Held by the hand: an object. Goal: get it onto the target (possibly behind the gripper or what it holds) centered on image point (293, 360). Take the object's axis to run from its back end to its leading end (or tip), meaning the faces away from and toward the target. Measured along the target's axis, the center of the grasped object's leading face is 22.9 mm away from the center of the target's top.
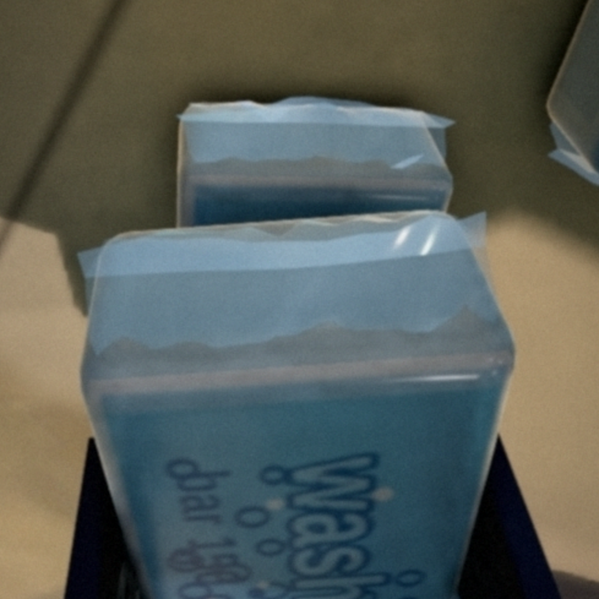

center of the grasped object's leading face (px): (284, 421)
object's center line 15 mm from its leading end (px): (293, 498)
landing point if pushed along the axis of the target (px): (273, 327)
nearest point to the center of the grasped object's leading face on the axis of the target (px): (307, 454)
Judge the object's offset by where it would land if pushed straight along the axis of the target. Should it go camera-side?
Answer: No.
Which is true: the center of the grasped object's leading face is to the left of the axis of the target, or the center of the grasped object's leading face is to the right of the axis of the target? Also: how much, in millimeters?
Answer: 3 mm left
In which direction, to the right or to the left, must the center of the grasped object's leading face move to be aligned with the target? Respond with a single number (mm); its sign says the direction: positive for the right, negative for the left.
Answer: +3
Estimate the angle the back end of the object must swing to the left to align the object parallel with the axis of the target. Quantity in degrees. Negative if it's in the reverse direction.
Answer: 0
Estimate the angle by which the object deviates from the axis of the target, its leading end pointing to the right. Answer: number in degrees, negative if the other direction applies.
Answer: 0
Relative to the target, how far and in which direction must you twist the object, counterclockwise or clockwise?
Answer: Twist it 7° clockwise.
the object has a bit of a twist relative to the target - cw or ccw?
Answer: ccw
